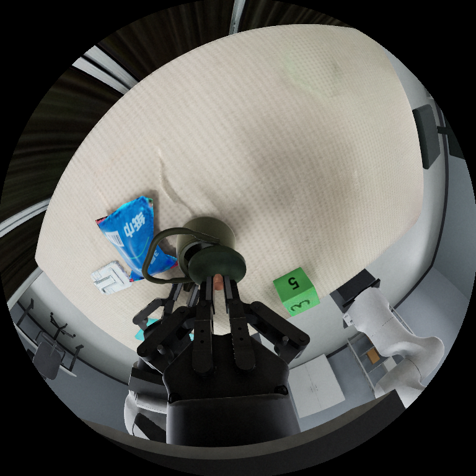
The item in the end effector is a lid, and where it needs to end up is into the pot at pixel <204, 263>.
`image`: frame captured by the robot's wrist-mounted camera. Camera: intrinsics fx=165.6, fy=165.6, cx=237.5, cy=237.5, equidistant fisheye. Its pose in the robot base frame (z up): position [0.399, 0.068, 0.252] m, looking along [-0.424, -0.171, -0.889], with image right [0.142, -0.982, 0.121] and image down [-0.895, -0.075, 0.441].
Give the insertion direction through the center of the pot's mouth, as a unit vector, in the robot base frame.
[0.00, 0.00, -1.00]
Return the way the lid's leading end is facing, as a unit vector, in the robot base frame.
[0.22, 0.04, -0.97]
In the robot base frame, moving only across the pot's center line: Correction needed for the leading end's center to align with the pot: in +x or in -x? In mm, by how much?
-x, 21 mm
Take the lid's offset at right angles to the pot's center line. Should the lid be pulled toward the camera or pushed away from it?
pushed
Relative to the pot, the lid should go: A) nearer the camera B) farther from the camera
B
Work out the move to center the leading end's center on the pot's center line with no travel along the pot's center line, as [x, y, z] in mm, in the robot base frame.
[-21.1, 15.8, 0.0]
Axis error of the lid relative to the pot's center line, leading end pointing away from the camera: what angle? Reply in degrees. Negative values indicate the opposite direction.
-13
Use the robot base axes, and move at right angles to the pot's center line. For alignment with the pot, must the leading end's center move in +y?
yes
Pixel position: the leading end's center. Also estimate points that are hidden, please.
(217, 262)
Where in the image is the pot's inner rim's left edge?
(179, 262)
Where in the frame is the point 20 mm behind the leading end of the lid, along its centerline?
(217, 276)
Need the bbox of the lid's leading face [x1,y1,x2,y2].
[193, 245, 240, 277]
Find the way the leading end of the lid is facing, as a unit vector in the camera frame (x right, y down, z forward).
[-0.12, -0.63, 0.77]
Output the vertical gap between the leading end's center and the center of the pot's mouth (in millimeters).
27 mm
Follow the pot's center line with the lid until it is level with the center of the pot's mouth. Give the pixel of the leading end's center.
(216, 251)
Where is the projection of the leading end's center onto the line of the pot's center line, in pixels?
(203, 275)
